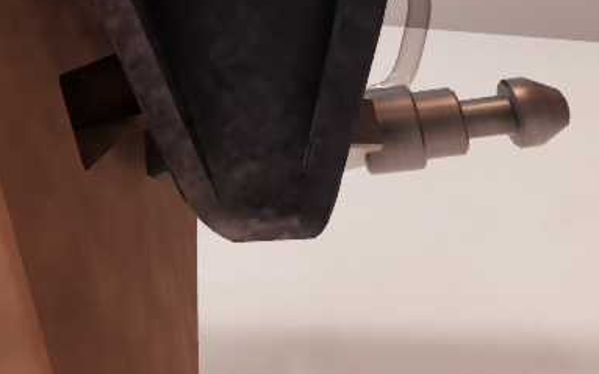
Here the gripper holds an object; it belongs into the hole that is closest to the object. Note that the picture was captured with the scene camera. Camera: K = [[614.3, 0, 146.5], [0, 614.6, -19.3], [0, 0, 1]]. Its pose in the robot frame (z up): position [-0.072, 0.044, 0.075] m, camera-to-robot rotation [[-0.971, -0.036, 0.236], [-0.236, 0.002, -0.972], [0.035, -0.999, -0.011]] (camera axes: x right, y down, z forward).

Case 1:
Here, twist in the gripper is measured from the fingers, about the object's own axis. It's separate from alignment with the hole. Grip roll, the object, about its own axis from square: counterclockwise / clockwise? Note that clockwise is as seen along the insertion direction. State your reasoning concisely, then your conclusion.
Across its leading end, its midline runs from (156, 136) to (159, 182)
Square in the fingers, that would run from (153, 137) to (162, 181)
So it's rolled about 25° clockwise
So: Clockwise
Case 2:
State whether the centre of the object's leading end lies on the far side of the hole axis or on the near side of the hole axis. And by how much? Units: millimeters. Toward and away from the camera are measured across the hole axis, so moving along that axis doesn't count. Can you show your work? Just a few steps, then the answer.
Leading end at (158, 159), hole at (114, 96)
Gap along the axis ≈ 2.1 mm
Pushed straight in, it lands at (138, 164)
Its miss has a component of 7.7 px to the far side
Scale that way ≈ 3.19 px/mm
Offset = 7.7 / 3.19 = 2.4 mm
So: 2.4 mm to the far side
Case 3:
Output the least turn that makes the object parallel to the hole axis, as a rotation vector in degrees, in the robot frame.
[0, 6, 0]
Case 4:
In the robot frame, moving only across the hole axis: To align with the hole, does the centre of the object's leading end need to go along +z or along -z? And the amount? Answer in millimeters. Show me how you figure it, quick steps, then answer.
Move toward the bottom of the picture ≈ -7.0 mm, along [-0.33, 0.16, -0.93]
Move to the far side ≈ -2.4 mm, along [-0.05, -0.99, -0.15]
z: -7.0 × -0.93 + -2.4 × -0.15 = 6.9 mm
So: 6.9 mm +z
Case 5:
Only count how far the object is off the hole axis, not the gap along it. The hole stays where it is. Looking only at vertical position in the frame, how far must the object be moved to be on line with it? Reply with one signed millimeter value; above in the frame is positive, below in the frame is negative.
+7.0 mm
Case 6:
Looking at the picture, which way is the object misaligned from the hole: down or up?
Down
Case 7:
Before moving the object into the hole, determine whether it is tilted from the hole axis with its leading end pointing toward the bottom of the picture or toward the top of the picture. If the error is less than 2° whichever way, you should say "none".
Up
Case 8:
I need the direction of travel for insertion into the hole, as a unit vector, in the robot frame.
[0.94, 0.00, -0.33]
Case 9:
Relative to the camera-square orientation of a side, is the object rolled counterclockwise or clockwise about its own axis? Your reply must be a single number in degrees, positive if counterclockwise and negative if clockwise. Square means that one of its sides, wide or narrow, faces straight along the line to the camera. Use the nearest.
-10
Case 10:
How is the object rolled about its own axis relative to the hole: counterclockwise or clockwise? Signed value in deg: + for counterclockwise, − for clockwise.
-24
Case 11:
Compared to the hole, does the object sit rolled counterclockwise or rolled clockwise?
Clockwise
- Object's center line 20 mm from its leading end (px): (365, 132)
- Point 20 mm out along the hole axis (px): (313, 41)
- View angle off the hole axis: 71°
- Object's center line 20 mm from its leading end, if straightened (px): (359, 109)
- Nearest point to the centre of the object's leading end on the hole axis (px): (133, 90)
